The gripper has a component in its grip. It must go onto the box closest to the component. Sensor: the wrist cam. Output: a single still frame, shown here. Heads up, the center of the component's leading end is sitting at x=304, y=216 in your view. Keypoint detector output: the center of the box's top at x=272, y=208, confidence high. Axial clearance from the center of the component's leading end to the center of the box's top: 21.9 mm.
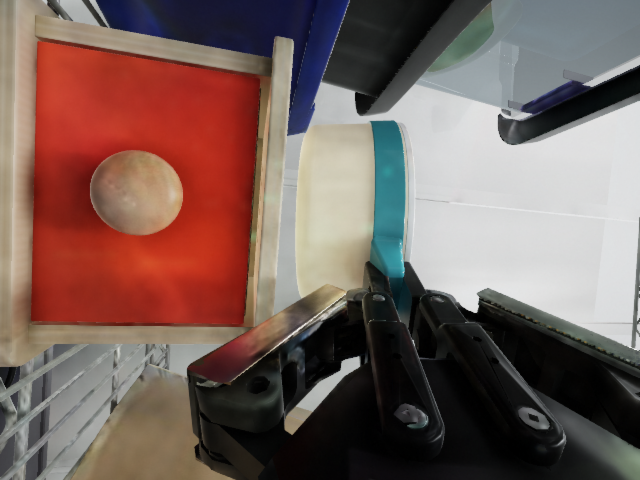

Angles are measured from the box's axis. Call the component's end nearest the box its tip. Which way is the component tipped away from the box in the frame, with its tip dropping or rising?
dropping
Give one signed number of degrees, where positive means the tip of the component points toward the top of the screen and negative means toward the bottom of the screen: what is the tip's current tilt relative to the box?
-3
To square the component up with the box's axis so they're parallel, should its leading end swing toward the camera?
yes
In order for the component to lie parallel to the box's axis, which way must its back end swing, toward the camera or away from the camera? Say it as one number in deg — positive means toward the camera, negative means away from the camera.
-14
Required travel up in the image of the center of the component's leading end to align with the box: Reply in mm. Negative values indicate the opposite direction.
3.3
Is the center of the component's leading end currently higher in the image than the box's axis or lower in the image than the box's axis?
lower
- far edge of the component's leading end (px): x=309, y=215
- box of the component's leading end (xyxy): [294, 131, 310, 298]
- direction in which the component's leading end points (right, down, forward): [-1.00, -0.04, 0.04]
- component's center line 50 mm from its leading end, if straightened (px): x=372, y=222
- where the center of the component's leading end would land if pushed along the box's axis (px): x=272, y=213
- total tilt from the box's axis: 14°
